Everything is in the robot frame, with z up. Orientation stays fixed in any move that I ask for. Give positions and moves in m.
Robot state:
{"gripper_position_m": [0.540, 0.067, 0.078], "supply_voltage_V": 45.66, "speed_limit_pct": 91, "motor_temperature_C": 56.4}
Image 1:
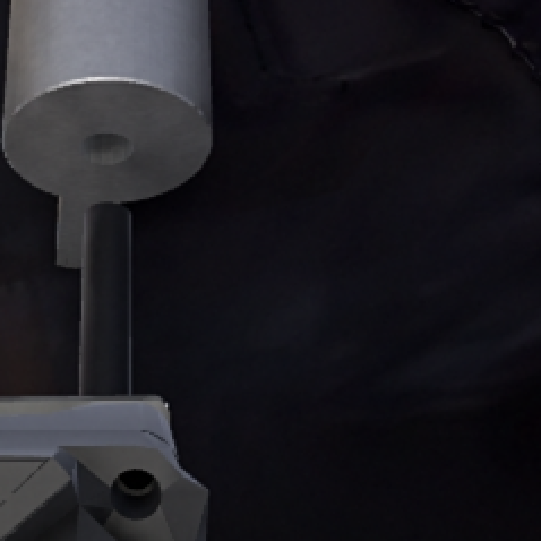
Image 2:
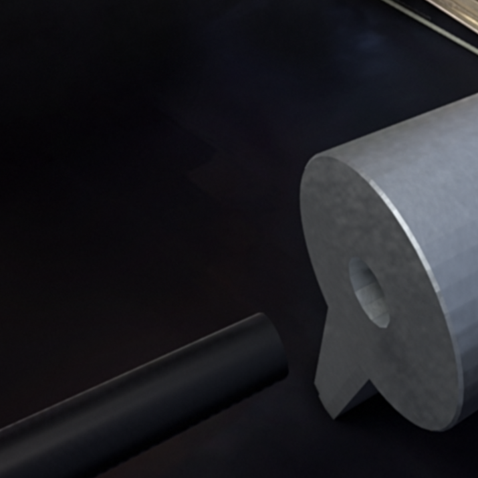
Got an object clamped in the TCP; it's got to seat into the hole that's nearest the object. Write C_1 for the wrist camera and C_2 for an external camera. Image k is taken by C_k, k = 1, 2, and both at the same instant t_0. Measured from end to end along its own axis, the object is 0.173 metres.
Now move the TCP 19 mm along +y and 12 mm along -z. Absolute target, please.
[0.540, 0.086, 0.066]

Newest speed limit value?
91%
